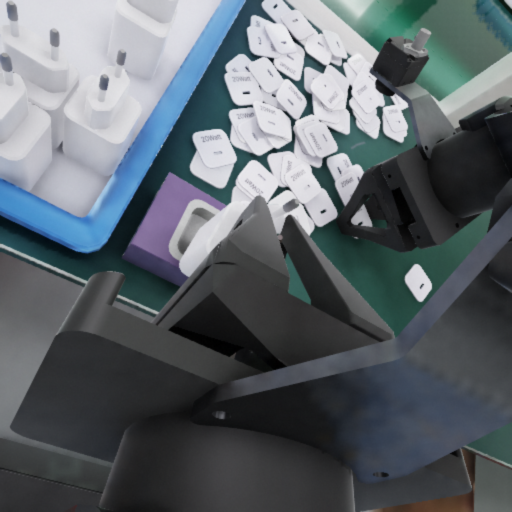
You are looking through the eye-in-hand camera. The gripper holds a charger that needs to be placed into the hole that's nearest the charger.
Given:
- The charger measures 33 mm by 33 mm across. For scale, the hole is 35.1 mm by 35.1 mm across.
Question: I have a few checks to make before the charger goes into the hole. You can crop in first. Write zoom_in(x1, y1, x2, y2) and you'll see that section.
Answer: zoom_in(150, 170, 370, 390)
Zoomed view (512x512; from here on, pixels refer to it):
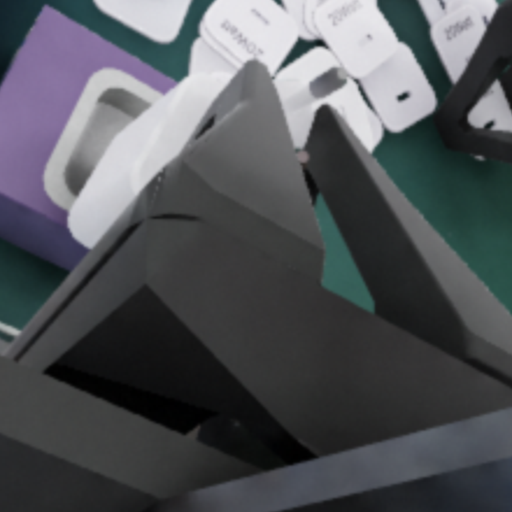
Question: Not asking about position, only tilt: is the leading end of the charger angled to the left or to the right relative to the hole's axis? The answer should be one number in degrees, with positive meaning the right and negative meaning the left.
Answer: 0
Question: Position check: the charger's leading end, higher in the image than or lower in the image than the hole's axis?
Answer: Lower
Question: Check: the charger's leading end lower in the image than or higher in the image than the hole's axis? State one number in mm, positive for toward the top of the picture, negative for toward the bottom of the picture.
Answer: -18.2
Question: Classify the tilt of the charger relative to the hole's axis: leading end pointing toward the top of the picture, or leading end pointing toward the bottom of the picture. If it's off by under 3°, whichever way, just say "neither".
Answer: neither
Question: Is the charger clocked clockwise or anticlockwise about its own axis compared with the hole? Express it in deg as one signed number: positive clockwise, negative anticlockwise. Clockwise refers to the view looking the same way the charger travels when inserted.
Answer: 6
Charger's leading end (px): [147, 210]
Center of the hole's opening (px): [139, 162]
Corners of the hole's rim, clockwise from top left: [107, 78], [214, 140], [171, 246], [55, 186]
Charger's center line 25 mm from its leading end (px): [188, 188]
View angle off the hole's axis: 27°
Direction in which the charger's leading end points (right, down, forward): [-0.47, 0.21, 0.86]
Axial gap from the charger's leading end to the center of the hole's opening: 16.8 mm
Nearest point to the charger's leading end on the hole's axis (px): [163, 143]
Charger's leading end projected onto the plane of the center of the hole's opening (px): [123, 225]
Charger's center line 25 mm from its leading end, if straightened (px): [188, 185]
